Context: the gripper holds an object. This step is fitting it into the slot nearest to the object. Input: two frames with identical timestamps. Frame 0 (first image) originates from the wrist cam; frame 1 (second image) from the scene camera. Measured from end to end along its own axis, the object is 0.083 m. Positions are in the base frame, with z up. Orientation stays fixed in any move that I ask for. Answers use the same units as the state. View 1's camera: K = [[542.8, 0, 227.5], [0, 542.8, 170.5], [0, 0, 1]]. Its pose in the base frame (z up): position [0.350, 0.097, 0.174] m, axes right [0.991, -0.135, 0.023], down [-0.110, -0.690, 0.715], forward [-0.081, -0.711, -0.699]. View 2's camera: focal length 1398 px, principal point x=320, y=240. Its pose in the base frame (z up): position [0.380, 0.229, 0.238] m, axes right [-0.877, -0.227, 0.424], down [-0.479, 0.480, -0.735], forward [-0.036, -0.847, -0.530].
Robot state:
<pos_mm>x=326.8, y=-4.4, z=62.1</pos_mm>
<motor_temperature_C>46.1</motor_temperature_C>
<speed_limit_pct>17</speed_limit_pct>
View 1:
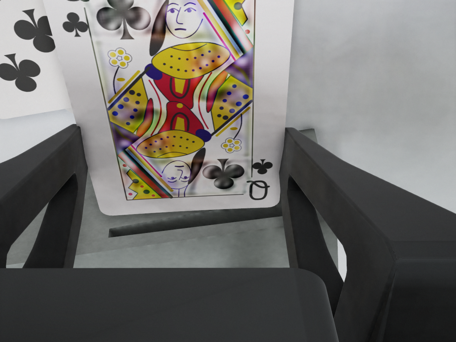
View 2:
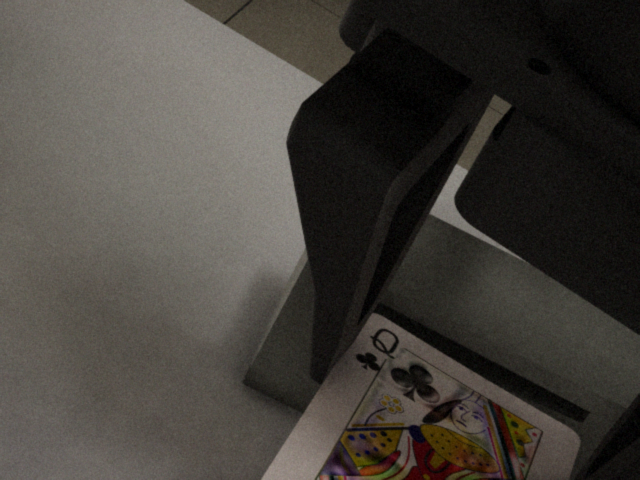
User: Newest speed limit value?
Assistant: 17%
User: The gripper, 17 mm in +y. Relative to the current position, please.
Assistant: x=0.0, y=17.0, z=0.0
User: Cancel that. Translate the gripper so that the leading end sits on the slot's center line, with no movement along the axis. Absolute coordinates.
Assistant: x=326.6, y=-4.4, z=56.7
